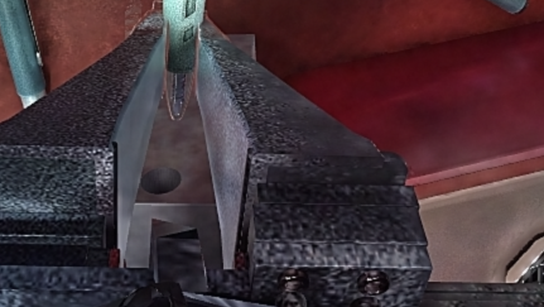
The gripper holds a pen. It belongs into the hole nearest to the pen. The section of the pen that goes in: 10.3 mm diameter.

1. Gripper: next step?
Tilt the pen's back end 9° left, pivoting on its leading end. Shift the pen 6 mm left and 2 mm away from the camera. Then push it straight in.
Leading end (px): [176, 118]
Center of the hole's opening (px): [161, 180]
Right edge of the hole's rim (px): [181, 177]
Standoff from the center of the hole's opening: 22 mm
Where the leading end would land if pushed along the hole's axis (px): [183, 182]
